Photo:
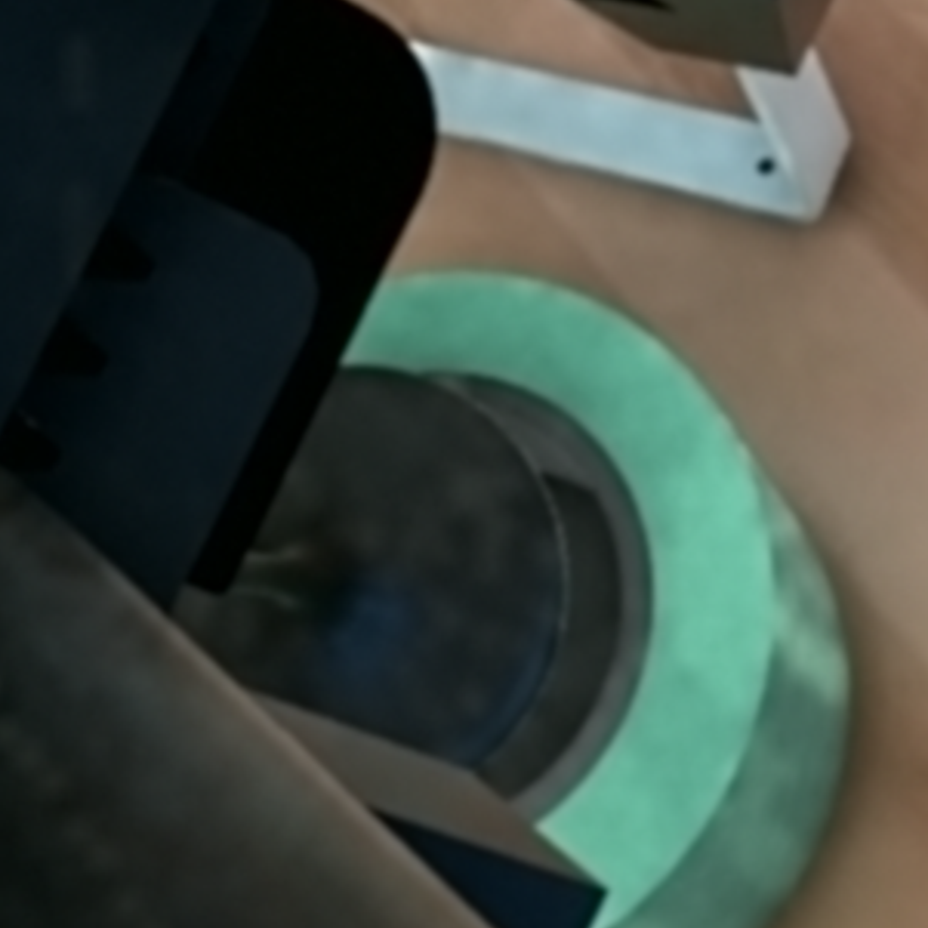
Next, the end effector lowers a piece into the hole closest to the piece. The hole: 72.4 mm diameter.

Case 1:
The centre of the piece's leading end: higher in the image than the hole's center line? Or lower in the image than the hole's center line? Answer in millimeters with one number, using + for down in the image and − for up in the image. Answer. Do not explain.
-1.1

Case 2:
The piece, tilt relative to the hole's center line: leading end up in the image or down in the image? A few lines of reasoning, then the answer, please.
Leading end at (354, 582)
30 mm back along its center line: (295, 577)
If it were straight, that would be at (276, 525)
The difference has a component of 51.3 px down in the image
At about 6.58 px/mm, that's 51.3 / 6.58 = 7.8 mm
Its tail end leans asin(7.8 / 30) = 15° that way, so its leading end points up in the image
Final answer: up

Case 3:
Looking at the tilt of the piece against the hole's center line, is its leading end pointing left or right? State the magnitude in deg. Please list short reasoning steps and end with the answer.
Leading end at (354, 582)
30 mm back along its center line: (295, 577)
If it were straight, that would be at (276, 525)
The difference has a component of 16.8 px right
At about 6.26 px/mm, that's 16.8 / 6.26 = 2.7 mm
Its tail end leans asin(2.7 / 30) = 5° that way, so its leading end points left
Final answer: left, 5°
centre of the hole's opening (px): (407, 608)
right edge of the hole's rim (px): (621, 584)
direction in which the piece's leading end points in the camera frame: [0.27, 0.21, 0.94]
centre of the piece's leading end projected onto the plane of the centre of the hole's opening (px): (384, 604)
